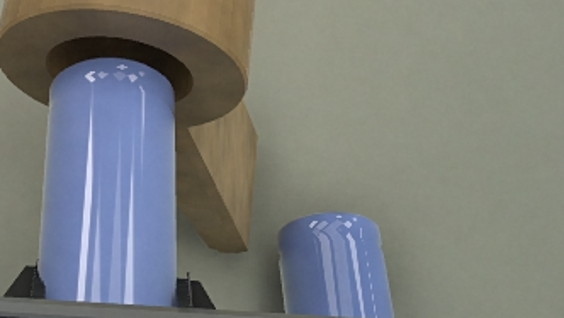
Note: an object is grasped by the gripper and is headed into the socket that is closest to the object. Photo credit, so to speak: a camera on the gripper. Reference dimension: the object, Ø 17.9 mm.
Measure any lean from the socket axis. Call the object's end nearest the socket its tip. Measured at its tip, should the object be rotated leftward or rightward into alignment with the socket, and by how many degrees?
Rightward, 6°

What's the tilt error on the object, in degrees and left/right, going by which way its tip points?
6° left

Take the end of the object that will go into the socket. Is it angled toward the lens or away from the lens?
Away from the lens

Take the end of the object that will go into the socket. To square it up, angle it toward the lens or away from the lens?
Toward the lens

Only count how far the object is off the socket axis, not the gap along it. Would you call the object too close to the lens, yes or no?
No

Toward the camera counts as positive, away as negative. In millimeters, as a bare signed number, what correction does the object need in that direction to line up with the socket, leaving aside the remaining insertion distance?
2

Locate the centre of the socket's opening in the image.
(118, 73)

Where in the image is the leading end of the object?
(112, 89)

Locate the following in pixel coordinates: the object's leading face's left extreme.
(50, 84)

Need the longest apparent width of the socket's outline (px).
150

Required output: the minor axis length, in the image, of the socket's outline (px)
68

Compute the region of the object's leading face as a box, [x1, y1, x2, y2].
[50, 53, 174, 122]

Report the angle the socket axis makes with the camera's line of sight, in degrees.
63

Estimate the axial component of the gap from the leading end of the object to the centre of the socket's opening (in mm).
2

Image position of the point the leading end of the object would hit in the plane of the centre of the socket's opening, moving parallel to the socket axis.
(113, 78)

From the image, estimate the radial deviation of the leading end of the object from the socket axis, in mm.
2
